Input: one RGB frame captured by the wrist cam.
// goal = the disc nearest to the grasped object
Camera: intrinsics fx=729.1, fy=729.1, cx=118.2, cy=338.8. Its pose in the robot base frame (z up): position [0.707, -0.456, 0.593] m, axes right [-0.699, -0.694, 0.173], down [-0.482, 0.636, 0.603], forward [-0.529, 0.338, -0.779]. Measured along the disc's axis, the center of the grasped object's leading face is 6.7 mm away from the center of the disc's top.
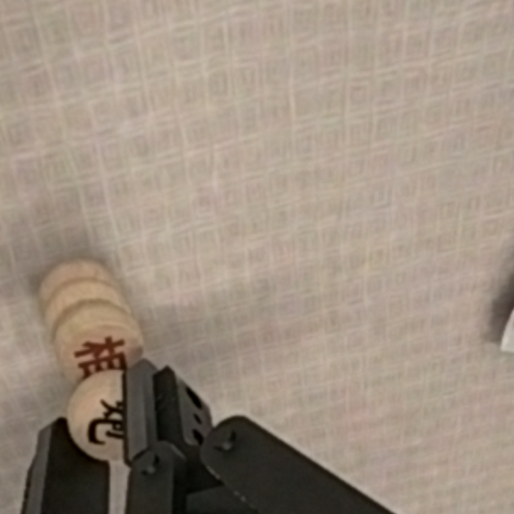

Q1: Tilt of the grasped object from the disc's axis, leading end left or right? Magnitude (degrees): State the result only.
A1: 12° right

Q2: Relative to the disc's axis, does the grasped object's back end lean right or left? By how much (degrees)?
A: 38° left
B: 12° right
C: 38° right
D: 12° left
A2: D

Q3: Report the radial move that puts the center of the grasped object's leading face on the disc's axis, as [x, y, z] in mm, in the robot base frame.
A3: [9.9, -6.4, 0.0]

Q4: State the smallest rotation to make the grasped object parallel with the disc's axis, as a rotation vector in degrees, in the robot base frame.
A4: [3, -17, 0]

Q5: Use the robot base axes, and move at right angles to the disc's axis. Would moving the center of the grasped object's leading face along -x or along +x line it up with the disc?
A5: +x

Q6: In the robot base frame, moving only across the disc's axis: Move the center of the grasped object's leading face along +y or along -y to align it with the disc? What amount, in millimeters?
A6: 6.4 mm -y

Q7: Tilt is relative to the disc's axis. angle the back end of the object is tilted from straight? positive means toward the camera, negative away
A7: +12°

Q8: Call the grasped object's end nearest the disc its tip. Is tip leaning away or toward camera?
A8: away

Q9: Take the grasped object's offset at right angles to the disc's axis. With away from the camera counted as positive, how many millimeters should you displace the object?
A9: -11.8 mm

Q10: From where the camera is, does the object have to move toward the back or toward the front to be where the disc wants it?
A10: front

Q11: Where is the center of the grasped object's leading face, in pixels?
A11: (115, 404)

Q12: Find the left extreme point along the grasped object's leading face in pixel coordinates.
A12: (74, 410)

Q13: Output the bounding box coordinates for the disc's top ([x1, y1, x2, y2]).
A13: [59, 323, 143, 390]

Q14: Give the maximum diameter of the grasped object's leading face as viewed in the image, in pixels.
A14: 85

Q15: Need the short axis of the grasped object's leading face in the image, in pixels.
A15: 71

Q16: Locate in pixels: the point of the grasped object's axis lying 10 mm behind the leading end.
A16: (112, 425)

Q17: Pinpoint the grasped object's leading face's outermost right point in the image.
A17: (157, 398)

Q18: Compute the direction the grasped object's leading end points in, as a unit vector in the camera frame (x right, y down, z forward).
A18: [0.07, -0.47, 0.88]

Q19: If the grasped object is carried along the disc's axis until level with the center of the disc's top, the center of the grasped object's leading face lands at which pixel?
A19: (111, 388)

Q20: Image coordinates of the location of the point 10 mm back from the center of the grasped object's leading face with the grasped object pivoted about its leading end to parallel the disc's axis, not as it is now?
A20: (121, 430)

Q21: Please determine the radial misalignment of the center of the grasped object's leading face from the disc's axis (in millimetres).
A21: 11.8

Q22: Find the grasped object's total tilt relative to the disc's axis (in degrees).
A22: 17
